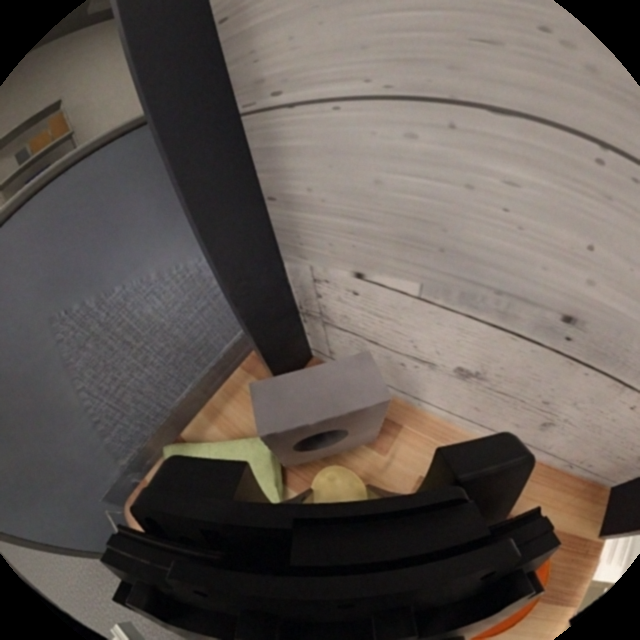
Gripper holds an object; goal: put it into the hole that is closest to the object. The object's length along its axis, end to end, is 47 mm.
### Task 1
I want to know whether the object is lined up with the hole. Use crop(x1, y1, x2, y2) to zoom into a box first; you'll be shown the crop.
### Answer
crop(260, 400, 370, 510)
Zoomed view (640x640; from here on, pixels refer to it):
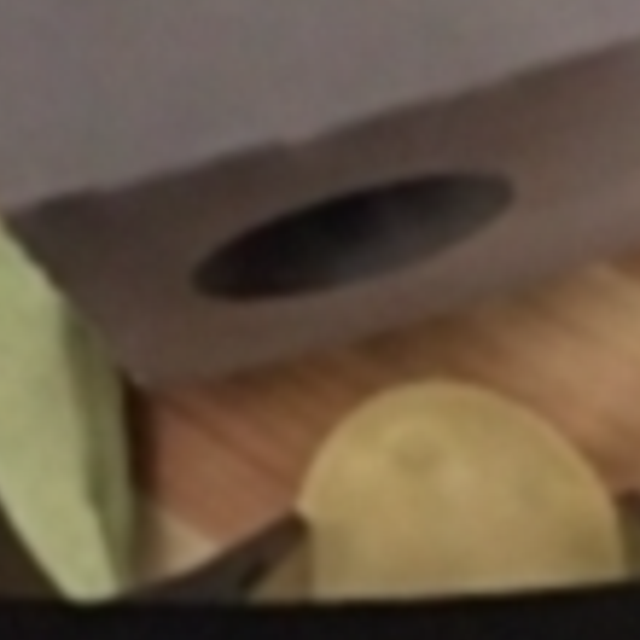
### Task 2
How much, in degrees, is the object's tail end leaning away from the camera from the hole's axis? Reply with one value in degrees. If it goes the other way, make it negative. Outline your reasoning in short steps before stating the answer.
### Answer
If it were straight, the object would be seen about 78° from end-on
It's seen about 85° from end-on
Its tail end leans 85 - 78 = 7° away from the camera, so its leading end points towards the camera
So: 7
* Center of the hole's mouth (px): (354, 241)
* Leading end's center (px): (398, 387)
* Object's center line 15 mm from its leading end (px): (444, 523)
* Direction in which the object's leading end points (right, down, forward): [-0.29, -0.77, 0.57]
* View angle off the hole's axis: 73°
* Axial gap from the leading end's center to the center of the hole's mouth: 17.5 mm
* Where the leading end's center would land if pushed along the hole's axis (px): (349, 235)
